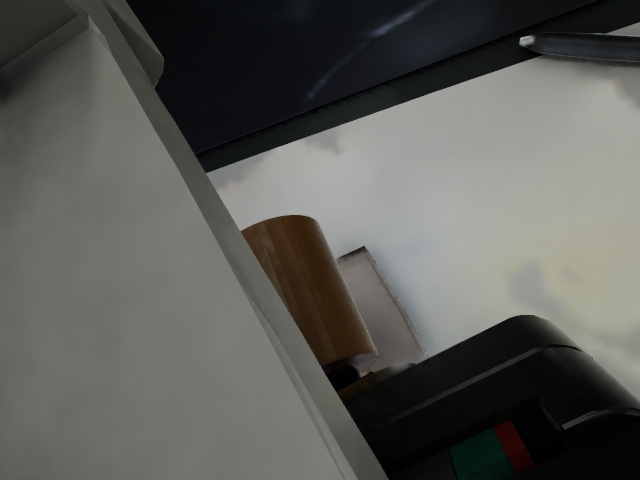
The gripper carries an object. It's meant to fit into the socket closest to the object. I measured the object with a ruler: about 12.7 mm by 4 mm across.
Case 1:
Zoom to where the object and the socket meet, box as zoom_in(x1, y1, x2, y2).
zoom_in(240, 300, 400, 460)
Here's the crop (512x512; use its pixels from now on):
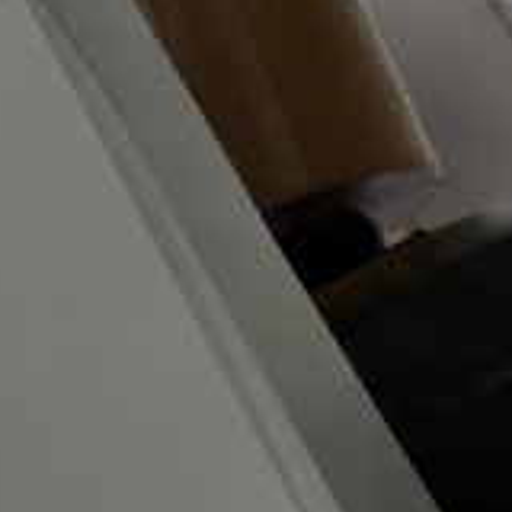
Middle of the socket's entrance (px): [260, 261]
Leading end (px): [303, 245]
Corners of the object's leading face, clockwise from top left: [226, 281], [360, 209], [379, 208], [249, 279]
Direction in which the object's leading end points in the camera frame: [-0.40, -0.84, 0.38]
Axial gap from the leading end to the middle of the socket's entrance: 0.6 mm
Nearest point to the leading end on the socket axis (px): [263, 267]
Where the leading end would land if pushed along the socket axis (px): [300, 238]
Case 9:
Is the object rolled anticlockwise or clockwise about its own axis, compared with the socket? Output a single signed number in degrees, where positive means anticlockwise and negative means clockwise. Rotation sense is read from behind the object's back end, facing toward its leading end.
11
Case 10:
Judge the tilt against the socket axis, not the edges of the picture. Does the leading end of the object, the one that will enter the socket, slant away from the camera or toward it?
toward
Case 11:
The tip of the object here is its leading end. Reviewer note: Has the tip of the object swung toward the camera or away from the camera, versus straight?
The tip has swung 3° toward the camera.
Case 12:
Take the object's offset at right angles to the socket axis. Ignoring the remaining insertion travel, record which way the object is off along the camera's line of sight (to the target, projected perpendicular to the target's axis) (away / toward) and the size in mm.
Toward, 1.9 mm
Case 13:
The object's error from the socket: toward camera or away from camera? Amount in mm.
Toward camera, 1.9 mm.
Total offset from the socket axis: 4.0 mm
